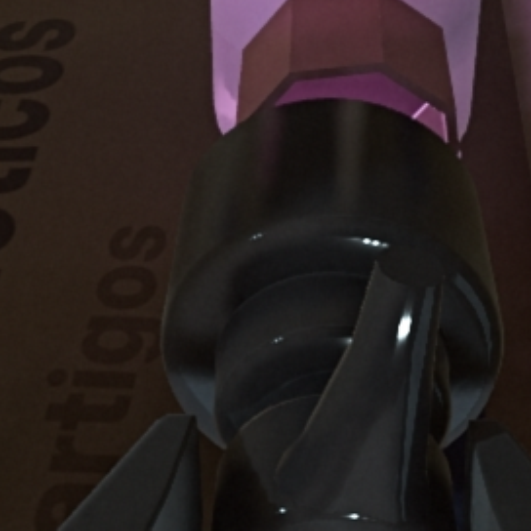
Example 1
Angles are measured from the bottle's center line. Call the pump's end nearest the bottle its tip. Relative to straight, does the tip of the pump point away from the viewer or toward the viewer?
away
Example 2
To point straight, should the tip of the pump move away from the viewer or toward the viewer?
toward
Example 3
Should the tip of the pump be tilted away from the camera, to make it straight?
No
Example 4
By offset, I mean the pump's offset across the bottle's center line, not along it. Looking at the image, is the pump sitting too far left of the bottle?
Yes
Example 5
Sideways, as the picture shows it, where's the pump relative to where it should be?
Too far left
